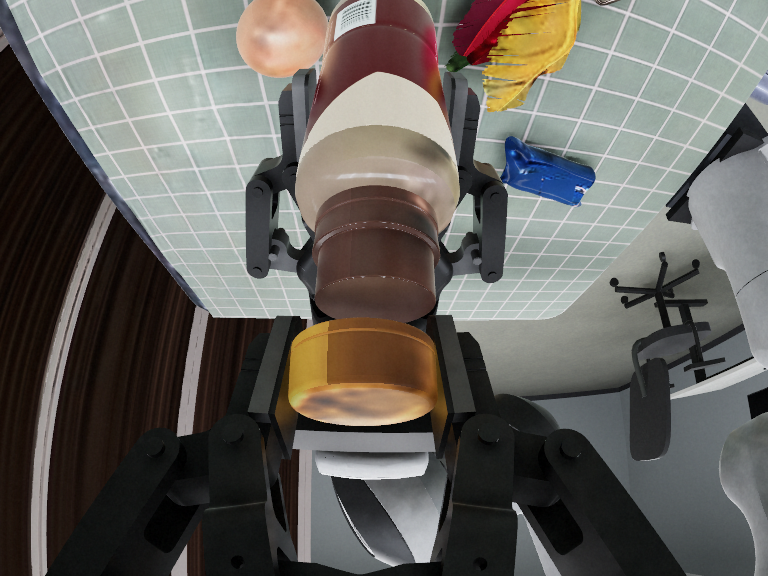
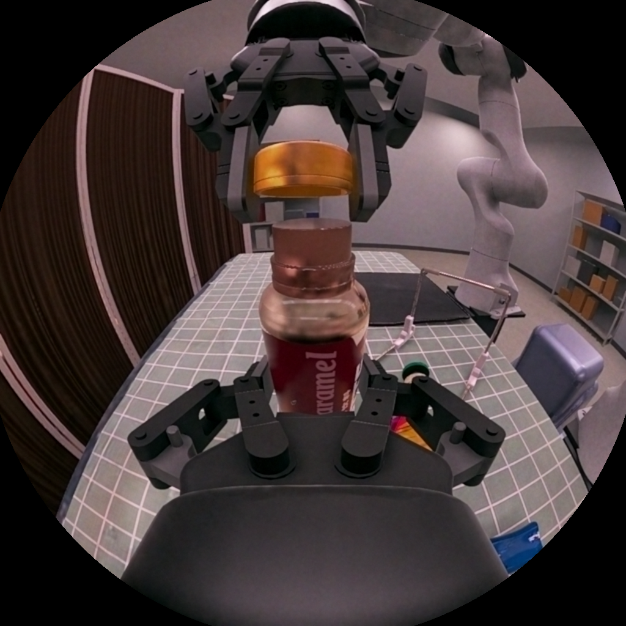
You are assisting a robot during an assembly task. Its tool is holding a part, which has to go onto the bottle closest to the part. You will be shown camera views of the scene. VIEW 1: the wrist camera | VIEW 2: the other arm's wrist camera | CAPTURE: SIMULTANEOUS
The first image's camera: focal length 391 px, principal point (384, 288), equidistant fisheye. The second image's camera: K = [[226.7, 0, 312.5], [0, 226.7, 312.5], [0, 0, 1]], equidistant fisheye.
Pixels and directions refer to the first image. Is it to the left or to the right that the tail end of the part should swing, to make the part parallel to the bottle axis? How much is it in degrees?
left, 1°
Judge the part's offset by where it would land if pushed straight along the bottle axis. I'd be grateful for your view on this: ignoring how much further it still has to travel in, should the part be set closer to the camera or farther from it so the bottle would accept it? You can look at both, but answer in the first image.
closer
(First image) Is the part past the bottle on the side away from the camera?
Yes
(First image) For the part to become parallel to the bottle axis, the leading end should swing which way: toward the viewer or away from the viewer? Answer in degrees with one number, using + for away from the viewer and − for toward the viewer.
-8
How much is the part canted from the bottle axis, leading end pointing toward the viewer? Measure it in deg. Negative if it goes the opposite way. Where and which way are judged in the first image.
-8
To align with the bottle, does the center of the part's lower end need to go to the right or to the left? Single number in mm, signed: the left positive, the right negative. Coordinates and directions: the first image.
-3.2
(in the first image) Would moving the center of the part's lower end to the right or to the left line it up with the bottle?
right
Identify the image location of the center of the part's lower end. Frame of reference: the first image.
(363, 352)
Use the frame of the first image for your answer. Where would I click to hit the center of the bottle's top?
(375, 305)
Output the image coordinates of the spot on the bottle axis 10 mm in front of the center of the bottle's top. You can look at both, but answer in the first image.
(374, 338)
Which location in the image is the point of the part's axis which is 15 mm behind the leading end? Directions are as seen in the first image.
(363, 403)
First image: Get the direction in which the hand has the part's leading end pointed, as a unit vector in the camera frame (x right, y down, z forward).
[-0.02, -0.83, 0.56]
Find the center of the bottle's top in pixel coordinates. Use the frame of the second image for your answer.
(311, 222)
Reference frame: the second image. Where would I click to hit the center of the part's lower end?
(303, 192)
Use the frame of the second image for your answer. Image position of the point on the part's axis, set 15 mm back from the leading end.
(303, 158)
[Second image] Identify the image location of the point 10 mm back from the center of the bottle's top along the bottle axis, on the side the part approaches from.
(311, 199)
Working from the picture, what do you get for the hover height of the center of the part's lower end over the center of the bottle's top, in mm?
13.2 mm
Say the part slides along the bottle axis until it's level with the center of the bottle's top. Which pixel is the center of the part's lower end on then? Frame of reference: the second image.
(304, 223)
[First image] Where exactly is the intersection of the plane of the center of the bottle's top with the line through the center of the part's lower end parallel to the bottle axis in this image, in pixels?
(363, 309)
